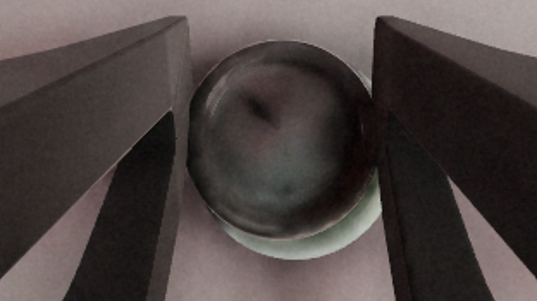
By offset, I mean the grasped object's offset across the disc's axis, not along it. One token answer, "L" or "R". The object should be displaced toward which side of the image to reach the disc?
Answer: R
